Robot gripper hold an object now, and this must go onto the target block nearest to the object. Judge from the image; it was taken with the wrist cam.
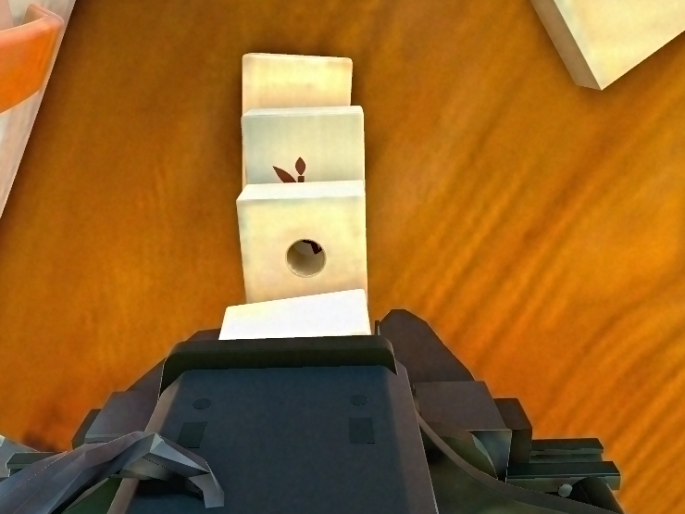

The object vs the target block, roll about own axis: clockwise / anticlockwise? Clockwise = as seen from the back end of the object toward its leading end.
anticlockwise
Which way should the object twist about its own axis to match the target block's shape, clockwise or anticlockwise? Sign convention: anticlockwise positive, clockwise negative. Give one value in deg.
-6
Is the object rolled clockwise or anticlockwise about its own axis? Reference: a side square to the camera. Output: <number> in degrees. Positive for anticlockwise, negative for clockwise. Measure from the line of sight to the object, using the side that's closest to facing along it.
12
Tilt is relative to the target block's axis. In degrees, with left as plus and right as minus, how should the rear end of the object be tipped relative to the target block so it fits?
+3°
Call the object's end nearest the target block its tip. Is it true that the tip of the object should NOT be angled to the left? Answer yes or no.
yes
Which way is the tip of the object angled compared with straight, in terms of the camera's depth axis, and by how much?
Toward the camera, 10°
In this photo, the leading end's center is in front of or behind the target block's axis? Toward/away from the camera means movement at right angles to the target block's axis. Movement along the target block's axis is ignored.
behind
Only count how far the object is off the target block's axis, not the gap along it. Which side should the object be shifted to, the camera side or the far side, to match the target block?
The camera side, 17.6 mm.
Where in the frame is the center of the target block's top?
[303, 255]
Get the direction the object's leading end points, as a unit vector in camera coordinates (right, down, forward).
[-0.02, -0.50, 0.86]
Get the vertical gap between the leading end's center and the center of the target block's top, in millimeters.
14.7
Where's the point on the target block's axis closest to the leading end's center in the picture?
[299, 276]
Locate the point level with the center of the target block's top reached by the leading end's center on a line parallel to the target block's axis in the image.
[309, 322]
